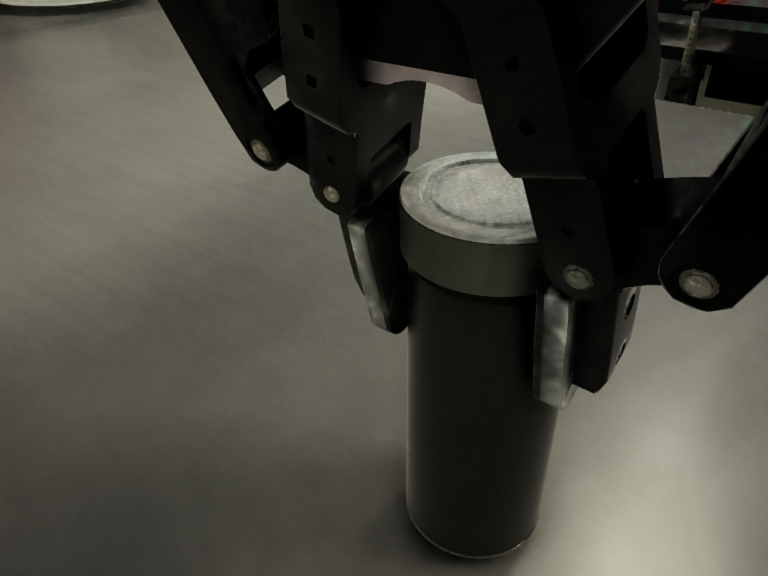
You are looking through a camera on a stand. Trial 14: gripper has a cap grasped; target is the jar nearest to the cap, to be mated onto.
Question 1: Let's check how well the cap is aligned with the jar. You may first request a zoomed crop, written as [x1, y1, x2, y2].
[280, 110, 600, 430]
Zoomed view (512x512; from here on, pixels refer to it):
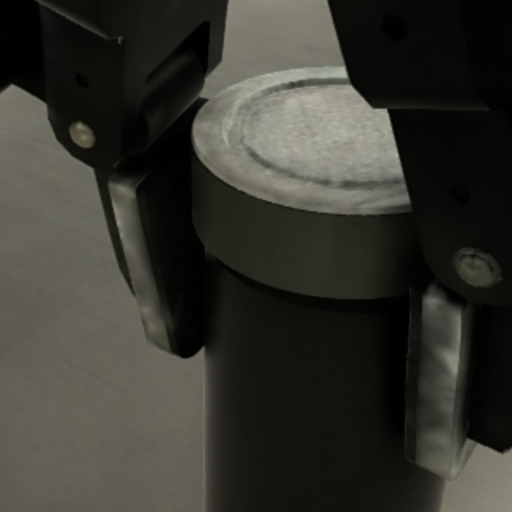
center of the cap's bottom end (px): (339, 212)
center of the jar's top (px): (346, 229)
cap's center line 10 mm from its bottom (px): (344, 147)
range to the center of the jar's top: 14.6 cm
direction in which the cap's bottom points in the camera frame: [0.02, 0.82, 0.57]
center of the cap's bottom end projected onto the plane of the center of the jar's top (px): (336, 240)
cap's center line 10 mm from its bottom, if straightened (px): (345, 147)
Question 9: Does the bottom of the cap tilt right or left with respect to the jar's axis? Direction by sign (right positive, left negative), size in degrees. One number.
0
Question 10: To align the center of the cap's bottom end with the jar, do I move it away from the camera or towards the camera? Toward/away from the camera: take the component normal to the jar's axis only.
away
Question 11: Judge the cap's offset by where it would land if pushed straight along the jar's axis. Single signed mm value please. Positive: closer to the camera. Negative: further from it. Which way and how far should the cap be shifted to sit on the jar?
-3.3
